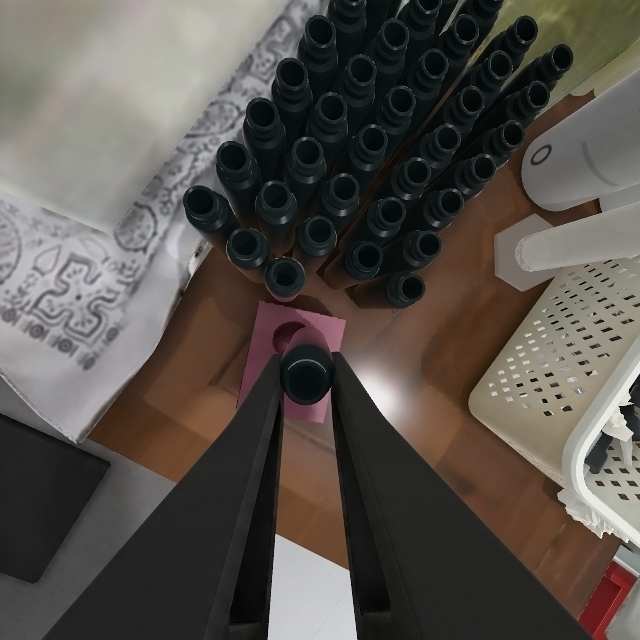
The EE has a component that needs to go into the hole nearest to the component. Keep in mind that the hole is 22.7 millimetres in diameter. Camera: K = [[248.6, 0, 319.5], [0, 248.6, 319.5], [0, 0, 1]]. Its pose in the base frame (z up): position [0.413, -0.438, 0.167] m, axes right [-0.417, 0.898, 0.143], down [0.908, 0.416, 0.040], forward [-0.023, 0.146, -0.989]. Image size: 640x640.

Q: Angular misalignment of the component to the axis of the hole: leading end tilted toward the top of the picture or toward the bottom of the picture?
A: Up

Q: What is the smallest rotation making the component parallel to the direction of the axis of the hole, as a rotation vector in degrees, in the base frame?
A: [-5, -4, 0]

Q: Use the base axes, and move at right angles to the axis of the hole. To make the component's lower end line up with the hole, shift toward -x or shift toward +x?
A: +x

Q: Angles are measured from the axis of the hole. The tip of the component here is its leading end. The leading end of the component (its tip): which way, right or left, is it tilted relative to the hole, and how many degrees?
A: Right, 6°

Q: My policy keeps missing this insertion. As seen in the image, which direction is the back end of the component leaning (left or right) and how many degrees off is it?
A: Left, 6 degrees

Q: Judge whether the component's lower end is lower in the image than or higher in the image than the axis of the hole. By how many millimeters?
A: Lower, 0.7 mm

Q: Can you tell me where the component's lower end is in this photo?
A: [308, 344]

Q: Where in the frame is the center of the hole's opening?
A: [292, 342]

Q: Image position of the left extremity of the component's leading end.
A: [290, 344]

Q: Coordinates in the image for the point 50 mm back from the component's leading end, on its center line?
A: [307, 370]

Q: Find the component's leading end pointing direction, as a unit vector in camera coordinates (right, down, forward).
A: [-0.04, -0.07, 1.00]

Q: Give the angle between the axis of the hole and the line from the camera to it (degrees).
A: 8 deg

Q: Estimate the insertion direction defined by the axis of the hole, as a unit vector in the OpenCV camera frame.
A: [-0.14, -0.04, 0.99]

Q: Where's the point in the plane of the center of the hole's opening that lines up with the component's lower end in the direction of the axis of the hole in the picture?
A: [308, 343]
